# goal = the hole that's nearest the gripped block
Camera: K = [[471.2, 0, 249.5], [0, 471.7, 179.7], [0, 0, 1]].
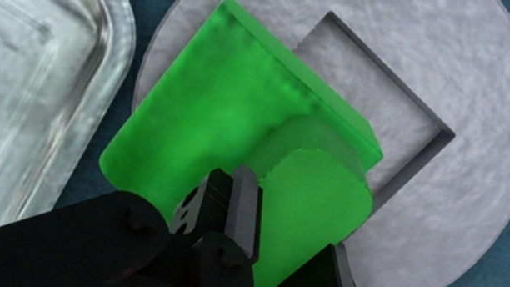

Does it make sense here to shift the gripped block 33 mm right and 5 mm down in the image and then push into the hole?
No. Tilt the gripped block's tail end 16° up in the image, pivoting on its leading end. Then make that move, and push it straight in.
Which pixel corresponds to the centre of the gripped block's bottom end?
(238, 131)
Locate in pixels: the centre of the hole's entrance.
(328, 140)
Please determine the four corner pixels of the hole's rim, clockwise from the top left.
(331, 9), (457, 135), (326, 258), (205, 146)
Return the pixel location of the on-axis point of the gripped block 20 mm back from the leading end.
(233, 156)
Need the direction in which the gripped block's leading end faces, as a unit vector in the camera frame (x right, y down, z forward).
[0.05, -0.48, 0.87]
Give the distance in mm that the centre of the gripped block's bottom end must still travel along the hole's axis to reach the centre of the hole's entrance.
Unclear when looking along the axis: about 16 to 35 mm. A side view would settle it.
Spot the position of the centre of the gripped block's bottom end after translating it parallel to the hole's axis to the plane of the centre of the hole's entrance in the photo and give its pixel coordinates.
(242, 126)
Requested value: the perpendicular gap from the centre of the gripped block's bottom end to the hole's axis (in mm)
34
